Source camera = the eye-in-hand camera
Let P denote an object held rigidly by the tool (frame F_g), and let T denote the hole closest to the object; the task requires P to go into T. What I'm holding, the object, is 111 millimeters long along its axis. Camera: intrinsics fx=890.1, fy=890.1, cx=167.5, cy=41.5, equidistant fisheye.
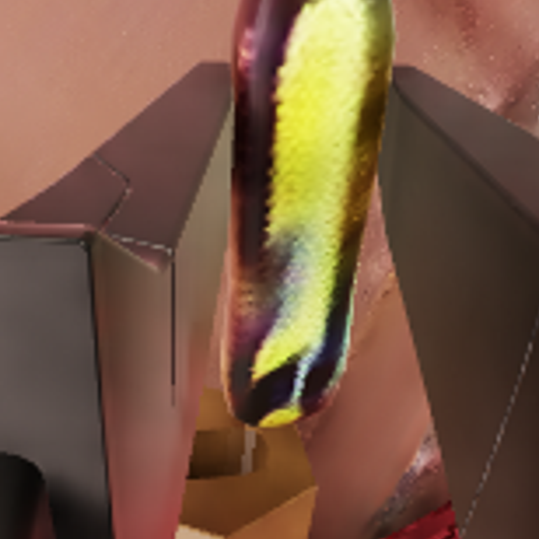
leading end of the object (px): [276, 415]
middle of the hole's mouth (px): [206, 453]
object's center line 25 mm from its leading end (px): [287, 323]
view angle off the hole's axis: 45°
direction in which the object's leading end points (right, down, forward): [0.02, 0.85, 0.53]
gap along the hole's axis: 3 mm
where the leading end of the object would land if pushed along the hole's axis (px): [274, 429]

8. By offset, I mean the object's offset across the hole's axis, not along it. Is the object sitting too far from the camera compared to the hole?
Yes

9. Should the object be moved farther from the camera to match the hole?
No

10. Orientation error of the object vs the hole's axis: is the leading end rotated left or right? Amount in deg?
1° right

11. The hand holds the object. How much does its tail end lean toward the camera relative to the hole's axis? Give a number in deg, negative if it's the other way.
14

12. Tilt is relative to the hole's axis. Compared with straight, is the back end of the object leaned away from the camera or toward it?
Toward the camera
